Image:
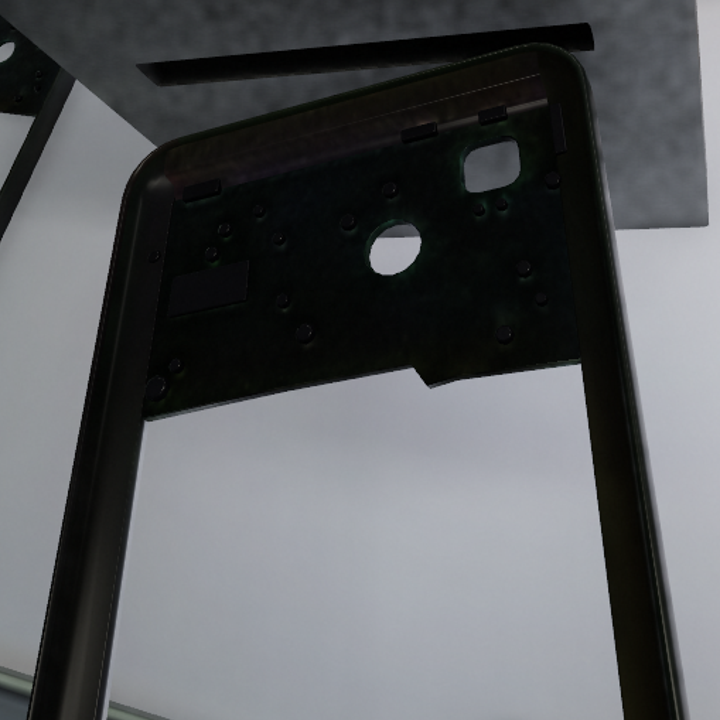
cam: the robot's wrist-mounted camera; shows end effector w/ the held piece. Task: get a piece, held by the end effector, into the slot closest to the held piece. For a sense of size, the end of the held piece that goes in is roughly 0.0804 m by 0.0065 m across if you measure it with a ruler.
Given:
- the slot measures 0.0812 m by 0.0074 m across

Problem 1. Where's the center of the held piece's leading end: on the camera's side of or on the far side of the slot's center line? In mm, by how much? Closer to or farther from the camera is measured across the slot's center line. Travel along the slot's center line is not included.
0.1 mm to the camera's side

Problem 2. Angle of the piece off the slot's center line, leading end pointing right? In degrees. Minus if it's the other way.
-6

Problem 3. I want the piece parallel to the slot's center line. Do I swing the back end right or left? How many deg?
6° left

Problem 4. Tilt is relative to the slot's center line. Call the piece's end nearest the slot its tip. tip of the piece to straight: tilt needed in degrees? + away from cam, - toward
-7°

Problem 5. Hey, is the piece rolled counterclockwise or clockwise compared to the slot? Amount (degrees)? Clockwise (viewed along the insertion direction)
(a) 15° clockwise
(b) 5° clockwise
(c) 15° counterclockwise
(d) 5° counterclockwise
d

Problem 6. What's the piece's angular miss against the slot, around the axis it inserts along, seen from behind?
5 degrees counterclockwise
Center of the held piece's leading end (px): (347, 102)
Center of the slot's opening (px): (354, 57)
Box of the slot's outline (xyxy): [133, 22, 596, 87]
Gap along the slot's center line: 9.0 mm
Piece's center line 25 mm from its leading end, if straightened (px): (324, 242)
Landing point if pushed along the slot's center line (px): (355, 57)
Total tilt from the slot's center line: 10°
